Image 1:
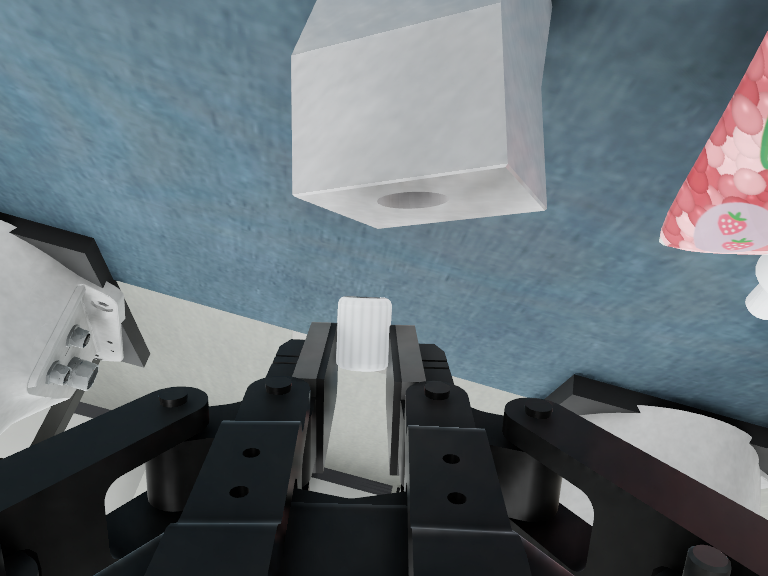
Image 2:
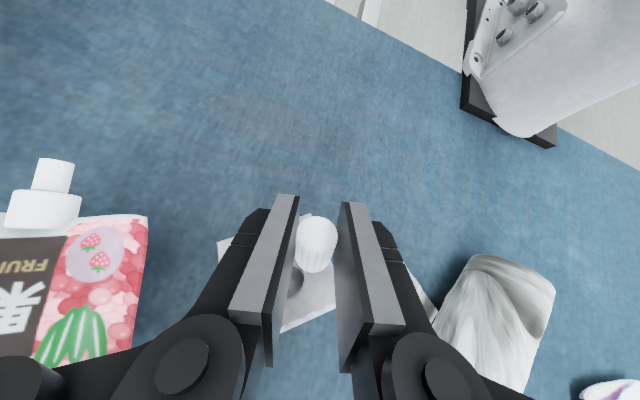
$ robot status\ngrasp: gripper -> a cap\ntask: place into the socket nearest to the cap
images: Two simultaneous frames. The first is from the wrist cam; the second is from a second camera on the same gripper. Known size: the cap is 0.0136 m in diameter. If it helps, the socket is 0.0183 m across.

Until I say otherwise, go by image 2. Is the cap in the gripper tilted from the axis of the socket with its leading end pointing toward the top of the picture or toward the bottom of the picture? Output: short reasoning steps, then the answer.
Leading end at (312, 256)
10 mm back along its center line: (315, 244)
If it were straight, that would be at (312, 246)
The difference has a component of 2.7 px toward the top of the picture
At about 2.74 px/mm, that's 2.7 / 2.74 = 1.0 mm
Its tail end leans asin(1.0 / 10) = 6° that way, so its leading end points toward the bottom of the picture
=> Down
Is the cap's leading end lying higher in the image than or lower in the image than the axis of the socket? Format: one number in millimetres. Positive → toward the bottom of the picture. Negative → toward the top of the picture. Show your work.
Leading end at (312, 256), socket at (284, 277)
Gap along the axis ≈ 24.3 mm
Pushed straight in, it lands at (311, 273)
Its miss has a component of 4.9 px toward the top of the picture
Scale that way ≈ 2.15 px/mm
Offset = 4.9 / 2.15 = 2.3 mm
=> -2.3
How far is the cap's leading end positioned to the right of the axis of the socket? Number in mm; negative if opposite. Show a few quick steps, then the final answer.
Leading end at (312, 256), socket at (284, 277)
Gap along the axis ≈ 24.3 mm
Pushed straight in, it lands at (311, 273)
Its miss has a component of 26.7 px to the right
Scale that way ≈ 2.07 px/mm
Offset = 26.7 / 2.07 = 12.9 mm
=> 12.9
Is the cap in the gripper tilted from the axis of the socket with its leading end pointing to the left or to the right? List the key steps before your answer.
Leading end at (312, 256)
10 mm back along its center line: (315, 244)
If it were straight, that would be at (312, 246)
The difference has a component of 2.0 px to the right
At about 2.88 px/mm, that's 2.0 / 2.88 = 0.7 mm
Its tail end leans asin(0.7 / 10) = 4° that way, so its leading end points to the left
=> Left
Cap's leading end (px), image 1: (365, 297)
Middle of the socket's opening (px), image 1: (412, 200)
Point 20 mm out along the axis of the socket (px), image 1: (415, 278)
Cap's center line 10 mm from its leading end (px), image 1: (363, 336)
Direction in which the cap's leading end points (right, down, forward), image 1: [0.04, -1.00, -0.01]
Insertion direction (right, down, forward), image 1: [-0.02, -1.00, 0.09]
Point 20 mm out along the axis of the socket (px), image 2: (279, 265)
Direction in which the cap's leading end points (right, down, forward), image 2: [-0.11, 0.65, 0.75]
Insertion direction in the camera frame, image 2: [-0.04, 0.58, 0.82]
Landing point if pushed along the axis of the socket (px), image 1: (363, 204)
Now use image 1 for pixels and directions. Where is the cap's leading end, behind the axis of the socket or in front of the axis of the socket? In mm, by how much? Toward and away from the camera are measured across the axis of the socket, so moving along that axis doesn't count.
2.7 mm behind
